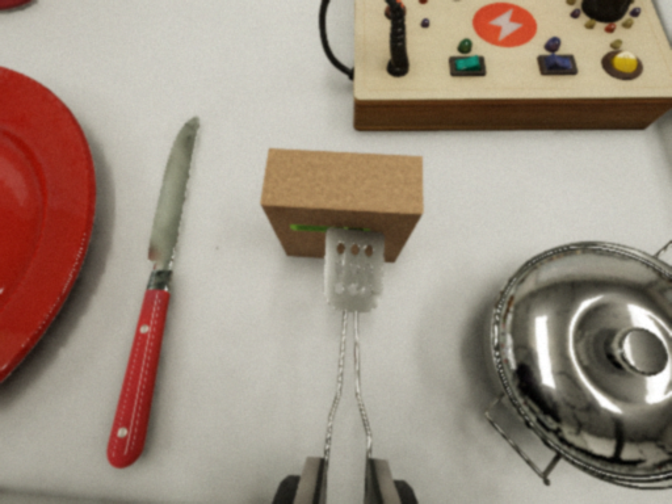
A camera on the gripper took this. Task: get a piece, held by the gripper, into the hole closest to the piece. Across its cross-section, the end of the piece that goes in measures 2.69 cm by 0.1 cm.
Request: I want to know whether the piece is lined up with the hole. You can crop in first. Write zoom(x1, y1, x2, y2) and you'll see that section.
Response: zoom(180, 180, 440, 440)
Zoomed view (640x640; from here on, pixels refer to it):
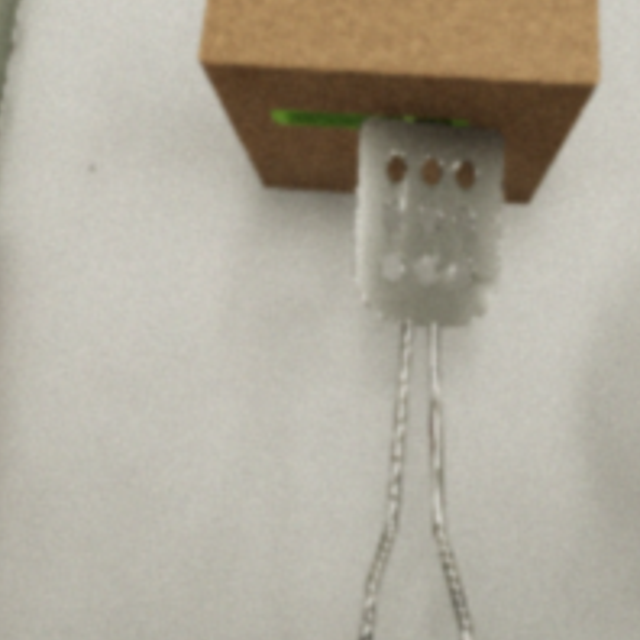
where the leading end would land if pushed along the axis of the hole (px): (433, 120)
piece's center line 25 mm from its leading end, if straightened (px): (426, 255)
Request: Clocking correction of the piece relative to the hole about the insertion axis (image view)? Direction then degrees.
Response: CCW 8 deg
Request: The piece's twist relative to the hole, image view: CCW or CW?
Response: CW
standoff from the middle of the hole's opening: 0.4 mm
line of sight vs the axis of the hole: 68°
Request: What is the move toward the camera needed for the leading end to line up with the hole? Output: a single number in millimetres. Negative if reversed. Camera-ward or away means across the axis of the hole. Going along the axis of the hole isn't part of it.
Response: -2.8
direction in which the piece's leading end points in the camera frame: [0.06, -0.94, 0.32]
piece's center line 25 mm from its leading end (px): (427, 255)
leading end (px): (433, 122)
